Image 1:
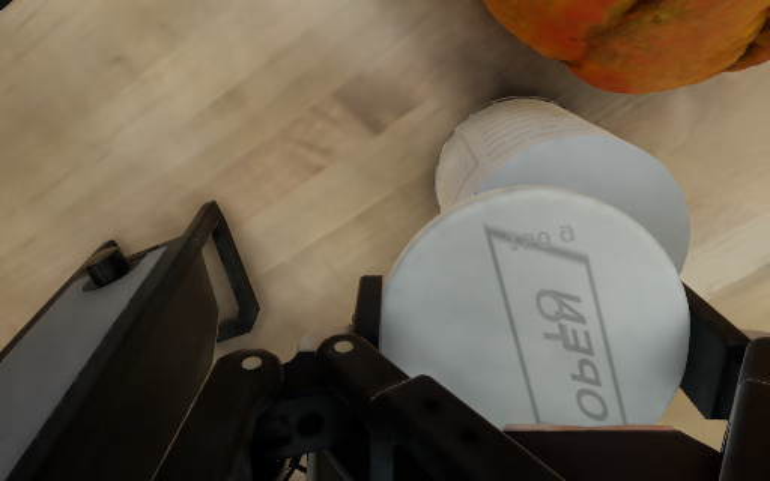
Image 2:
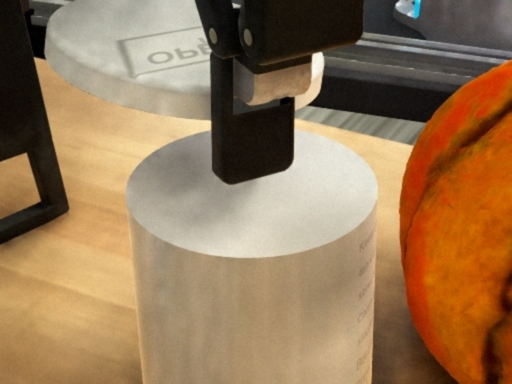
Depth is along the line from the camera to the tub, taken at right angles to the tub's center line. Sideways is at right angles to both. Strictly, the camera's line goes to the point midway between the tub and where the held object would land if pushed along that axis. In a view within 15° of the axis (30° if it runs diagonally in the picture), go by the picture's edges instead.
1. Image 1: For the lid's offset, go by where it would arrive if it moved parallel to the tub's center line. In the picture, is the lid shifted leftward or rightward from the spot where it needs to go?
It's shifted leftward.
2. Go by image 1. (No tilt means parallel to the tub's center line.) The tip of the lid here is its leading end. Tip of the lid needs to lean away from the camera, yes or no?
No
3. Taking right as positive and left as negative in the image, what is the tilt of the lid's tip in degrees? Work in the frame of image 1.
-5°
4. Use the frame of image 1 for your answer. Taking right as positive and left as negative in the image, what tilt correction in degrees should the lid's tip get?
5°
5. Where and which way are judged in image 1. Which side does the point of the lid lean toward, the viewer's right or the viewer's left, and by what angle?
The viewer's left, 5°
